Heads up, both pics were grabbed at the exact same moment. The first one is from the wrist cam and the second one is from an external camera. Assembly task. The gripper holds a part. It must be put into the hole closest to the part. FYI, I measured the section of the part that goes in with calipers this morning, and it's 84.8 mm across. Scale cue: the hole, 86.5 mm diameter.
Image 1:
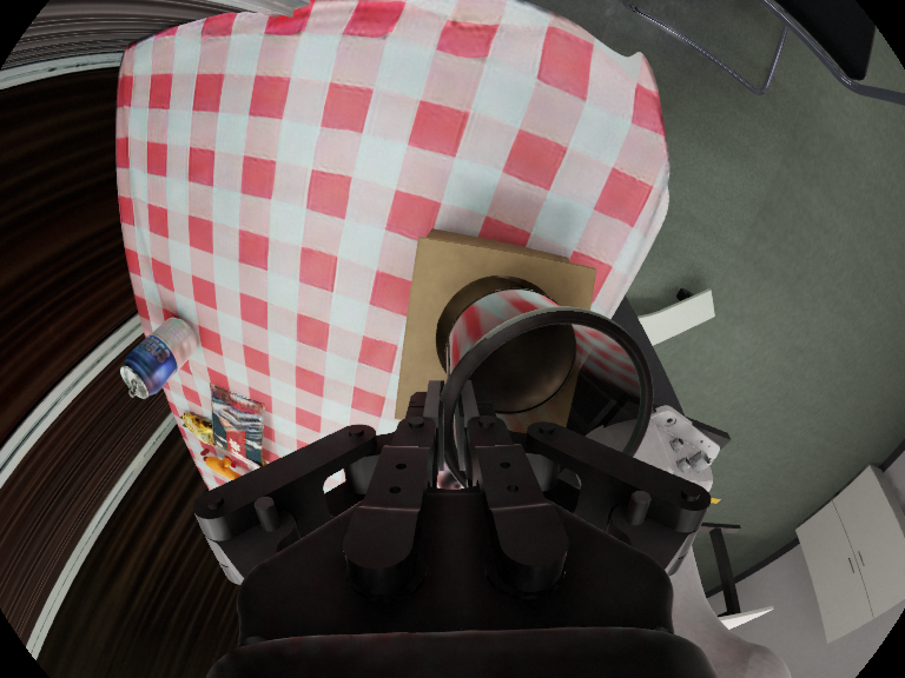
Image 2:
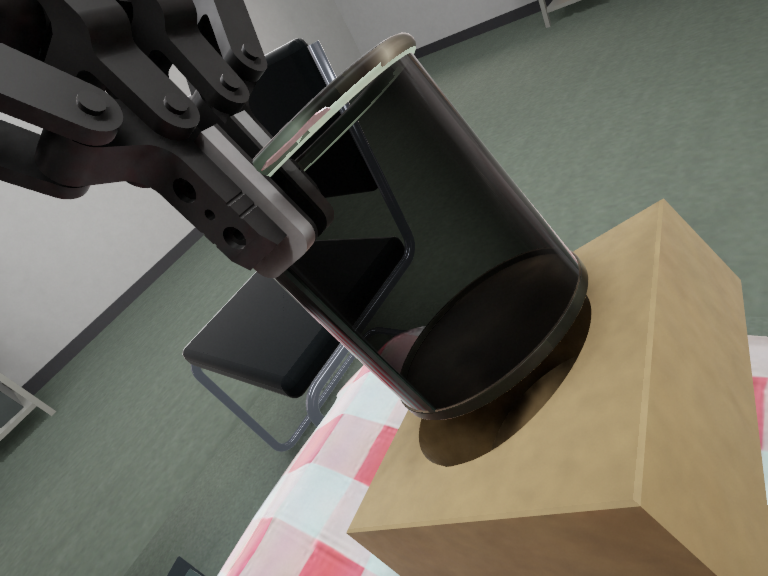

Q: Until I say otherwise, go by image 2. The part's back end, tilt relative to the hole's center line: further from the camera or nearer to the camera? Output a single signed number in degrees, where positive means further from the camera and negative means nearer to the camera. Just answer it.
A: -5
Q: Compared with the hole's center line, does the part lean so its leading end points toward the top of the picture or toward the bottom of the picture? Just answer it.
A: down
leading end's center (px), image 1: (512, 353)
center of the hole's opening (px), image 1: (501, 340)
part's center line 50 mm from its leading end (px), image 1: (530, 382)
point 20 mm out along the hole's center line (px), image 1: (506, 344)
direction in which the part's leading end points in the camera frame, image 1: [-0.02, -0.26, 0.97]
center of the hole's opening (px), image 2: (495, 368)
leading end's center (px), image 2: (486, 330)
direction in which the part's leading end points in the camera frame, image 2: [0.67, 0.71, 0.22]
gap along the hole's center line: 12.7 mm
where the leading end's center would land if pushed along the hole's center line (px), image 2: (509, 352)
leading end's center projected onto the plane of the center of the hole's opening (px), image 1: (508, 349)
